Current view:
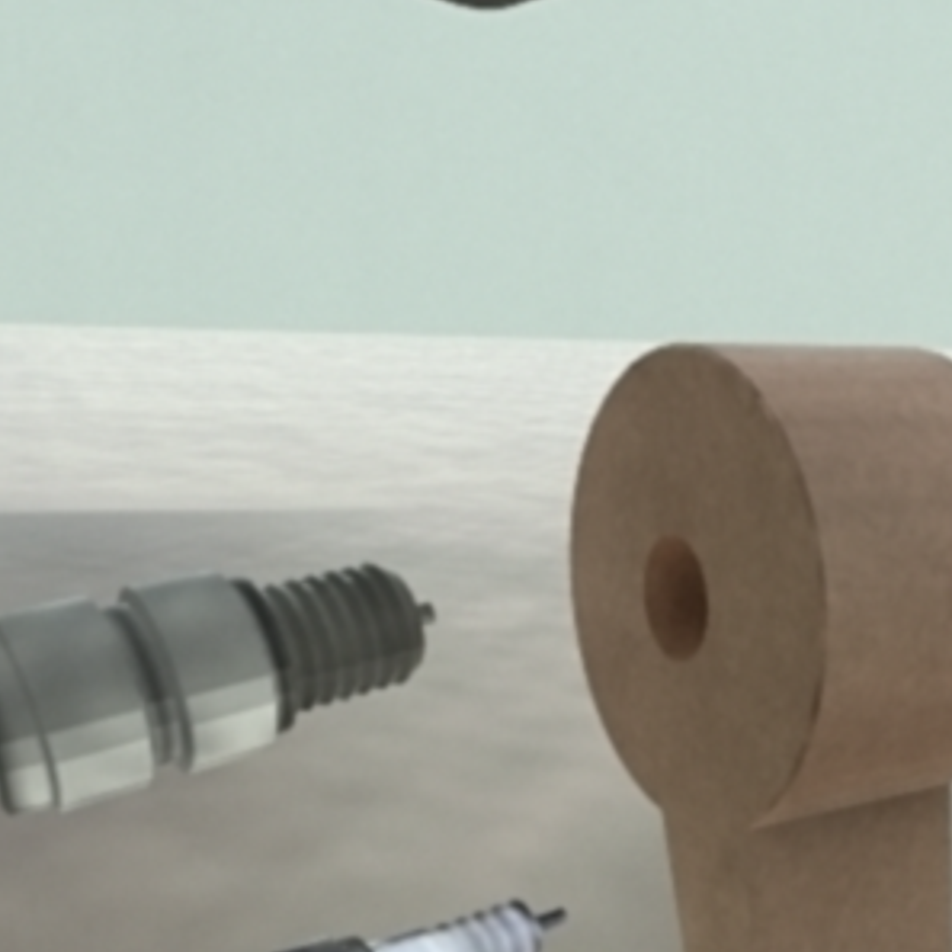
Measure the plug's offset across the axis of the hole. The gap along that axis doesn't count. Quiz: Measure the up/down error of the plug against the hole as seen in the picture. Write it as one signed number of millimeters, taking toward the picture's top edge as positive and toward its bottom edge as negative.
+1.5 mm
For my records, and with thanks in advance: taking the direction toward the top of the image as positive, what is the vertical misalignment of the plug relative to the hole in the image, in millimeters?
+1.5 mm
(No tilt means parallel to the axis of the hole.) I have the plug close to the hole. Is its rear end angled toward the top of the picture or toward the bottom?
Bottom
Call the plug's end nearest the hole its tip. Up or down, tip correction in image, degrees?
Down 8°
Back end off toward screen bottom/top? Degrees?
Toward screen bottom, 8°
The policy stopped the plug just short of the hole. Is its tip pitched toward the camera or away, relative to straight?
Its tip is pitched away from the camera.
